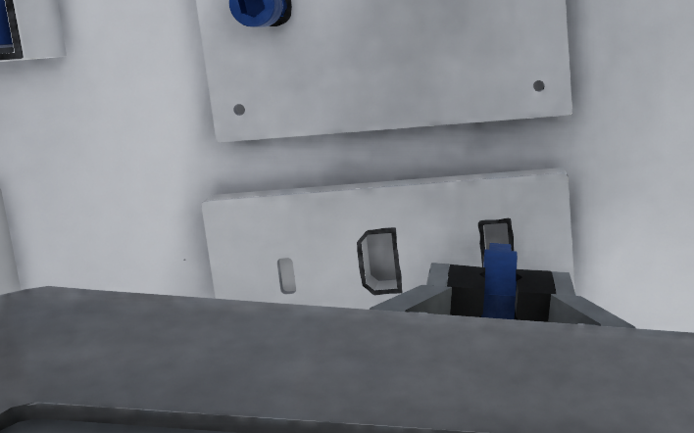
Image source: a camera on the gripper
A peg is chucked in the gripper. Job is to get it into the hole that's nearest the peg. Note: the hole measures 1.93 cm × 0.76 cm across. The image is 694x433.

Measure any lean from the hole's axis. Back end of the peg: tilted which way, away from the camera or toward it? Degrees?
Away from the camera, 3°
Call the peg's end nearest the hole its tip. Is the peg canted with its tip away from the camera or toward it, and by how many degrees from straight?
Tip toward the camera, 3°
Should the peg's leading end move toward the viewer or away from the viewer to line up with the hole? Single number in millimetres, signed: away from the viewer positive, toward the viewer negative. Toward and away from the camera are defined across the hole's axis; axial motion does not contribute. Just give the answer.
-1.6
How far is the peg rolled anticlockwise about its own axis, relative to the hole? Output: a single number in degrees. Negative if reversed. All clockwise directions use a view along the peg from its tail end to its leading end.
-8
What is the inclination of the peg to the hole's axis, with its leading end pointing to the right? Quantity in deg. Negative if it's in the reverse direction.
1
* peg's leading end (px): (498, 272)
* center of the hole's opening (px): (497, 253)
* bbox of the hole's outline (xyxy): [483, 223, 511, 284]
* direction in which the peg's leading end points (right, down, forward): [0.01, -0.22, 0.98]
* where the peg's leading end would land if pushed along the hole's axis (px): (497, 258)
